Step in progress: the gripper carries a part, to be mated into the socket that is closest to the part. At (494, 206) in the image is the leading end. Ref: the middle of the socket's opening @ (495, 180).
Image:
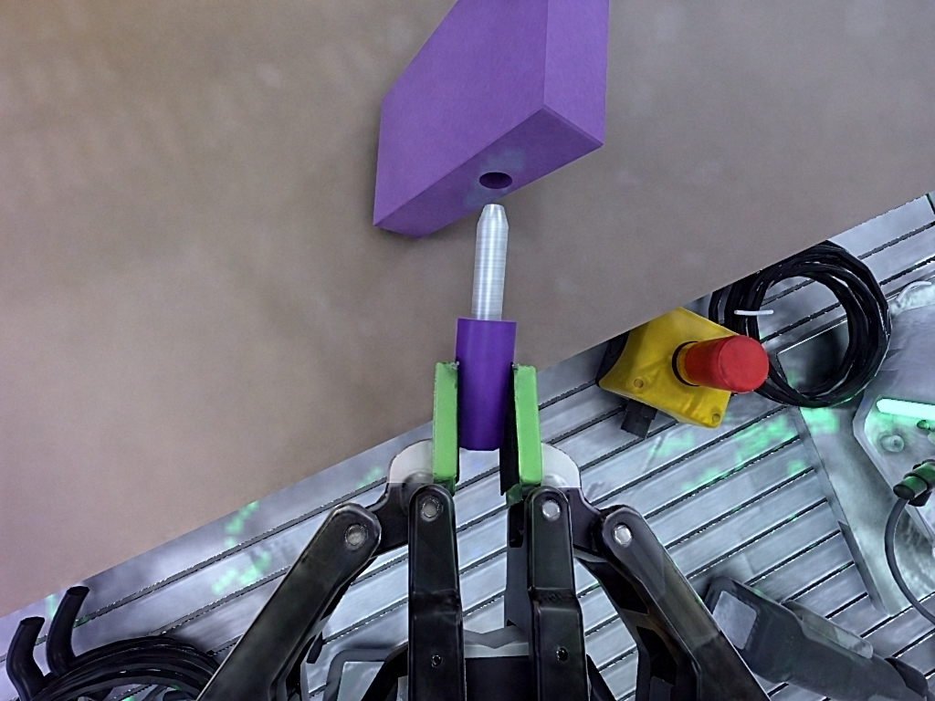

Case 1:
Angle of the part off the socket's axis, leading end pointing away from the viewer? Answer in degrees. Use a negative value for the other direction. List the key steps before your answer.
If it were straight, the part would be seen about 66° from end-on
It's seen about 76° from end-on
Its back end leans 76 - 66 = 10° away from the viewer, so its leading end points toward the viewer
So: -10

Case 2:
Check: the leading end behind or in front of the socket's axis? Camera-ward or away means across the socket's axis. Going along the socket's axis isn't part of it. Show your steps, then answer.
Leading end at (494, 206), socket at (495, 180)
Gap along the axis ≈ 9.7 mm
Pushed straight in, it lands at (495, 177)
Its miss has a component of 3.9 px toward the viewer
Scale that way ≈ 1.56 px/mm
Offset = 3.9 / 1.56 = 2.5 mm
So: in front

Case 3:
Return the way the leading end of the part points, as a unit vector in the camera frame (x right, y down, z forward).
[0.07, -0.99, -0.11]

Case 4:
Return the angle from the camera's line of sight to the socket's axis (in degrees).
63

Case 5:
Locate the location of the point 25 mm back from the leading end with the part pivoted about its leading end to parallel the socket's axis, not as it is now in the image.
(490, 283)
